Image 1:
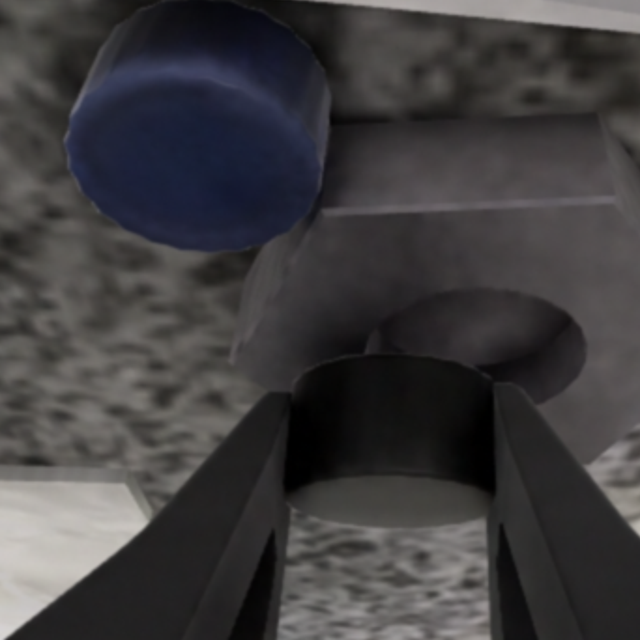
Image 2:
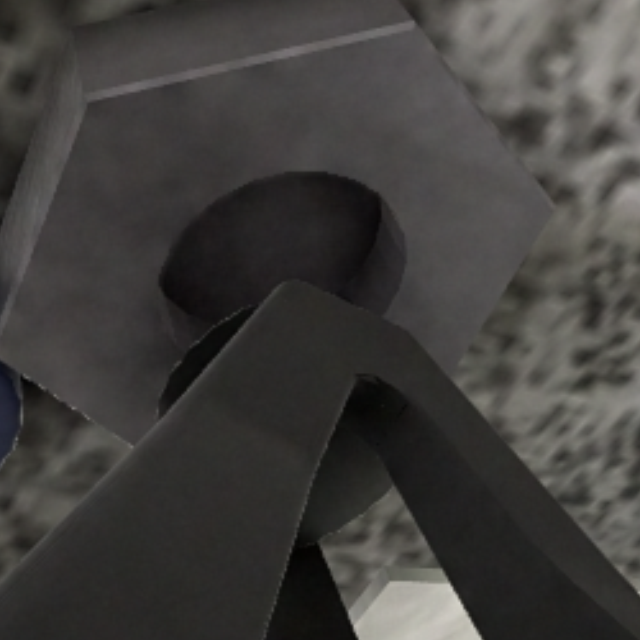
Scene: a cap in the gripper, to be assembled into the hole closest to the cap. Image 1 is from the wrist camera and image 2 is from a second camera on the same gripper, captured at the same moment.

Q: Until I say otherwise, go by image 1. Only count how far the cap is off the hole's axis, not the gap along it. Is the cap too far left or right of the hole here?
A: left

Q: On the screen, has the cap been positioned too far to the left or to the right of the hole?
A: It has been positioned too far to the left.

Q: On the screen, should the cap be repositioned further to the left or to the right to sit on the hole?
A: It should be repositioned further to the right.

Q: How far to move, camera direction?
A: 1.3 mm toward the camera.

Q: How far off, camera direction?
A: 1.3 mm too far from the camera.

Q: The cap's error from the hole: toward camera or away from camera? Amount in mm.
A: Away from camera, 1.3 mm.

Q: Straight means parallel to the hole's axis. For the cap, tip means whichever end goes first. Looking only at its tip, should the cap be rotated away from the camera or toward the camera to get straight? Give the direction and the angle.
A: Away from the camera, 13°
